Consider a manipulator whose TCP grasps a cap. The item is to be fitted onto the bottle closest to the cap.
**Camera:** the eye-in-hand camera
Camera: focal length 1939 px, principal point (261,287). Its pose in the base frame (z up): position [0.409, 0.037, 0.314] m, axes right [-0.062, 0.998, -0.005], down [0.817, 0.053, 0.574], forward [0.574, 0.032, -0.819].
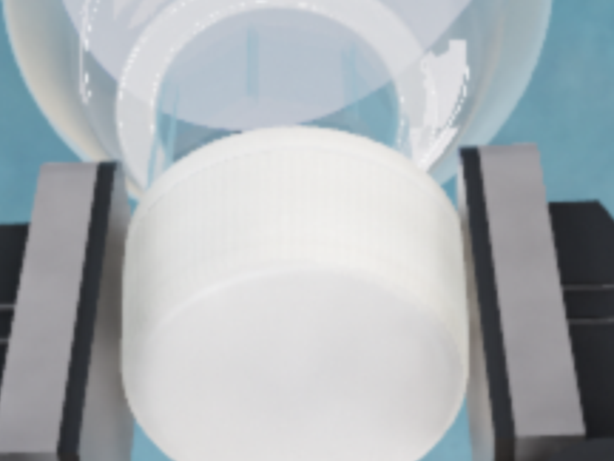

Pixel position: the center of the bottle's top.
(278,214)

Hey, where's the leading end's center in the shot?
(295,258)

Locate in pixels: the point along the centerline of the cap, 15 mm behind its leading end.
(294,375)

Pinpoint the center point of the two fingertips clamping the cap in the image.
(294,277)

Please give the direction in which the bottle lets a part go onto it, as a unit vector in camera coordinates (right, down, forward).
[0.00, -0.57, 0.82]

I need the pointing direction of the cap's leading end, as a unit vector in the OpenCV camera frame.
[0.02, -0.68, 0.74]

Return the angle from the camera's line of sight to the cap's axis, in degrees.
42°

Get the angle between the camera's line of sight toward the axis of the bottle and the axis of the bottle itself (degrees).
33°

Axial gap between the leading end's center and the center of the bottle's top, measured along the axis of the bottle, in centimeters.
0.32 cm

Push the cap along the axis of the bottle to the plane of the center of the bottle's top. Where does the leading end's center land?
(295,238)

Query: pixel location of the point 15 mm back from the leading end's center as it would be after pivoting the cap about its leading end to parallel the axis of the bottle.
(297,358)

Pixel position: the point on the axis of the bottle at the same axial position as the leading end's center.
(278,234)

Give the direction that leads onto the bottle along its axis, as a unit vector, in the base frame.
[0.00, 0.00, -1.00]

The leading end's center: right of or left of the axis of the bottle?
Right

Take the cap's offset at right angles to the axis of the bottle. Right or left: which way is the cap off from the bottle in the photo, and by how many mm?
Right, 1.5 mm

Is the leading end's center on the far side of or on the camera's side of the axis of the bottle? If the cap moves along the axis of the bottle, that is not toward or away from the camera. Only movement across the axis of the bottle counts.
Far side

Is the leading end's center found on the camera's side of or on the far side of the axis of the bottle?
Far side

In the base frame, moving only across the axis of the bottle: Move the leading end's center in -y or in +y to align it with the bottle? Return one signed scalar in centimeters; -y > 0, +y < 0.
+0.17

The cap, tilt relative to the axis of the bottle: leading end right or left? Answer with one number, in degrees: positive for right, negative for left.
+1

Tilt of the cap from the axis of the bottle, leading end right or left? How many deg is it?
Right, 1°

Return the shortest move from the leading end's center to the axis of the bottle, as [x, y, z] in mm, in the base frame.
[-2.5, -1.7, 0.0]

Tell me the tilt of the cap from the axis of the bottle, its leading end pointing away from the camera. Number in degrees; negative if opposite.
-7
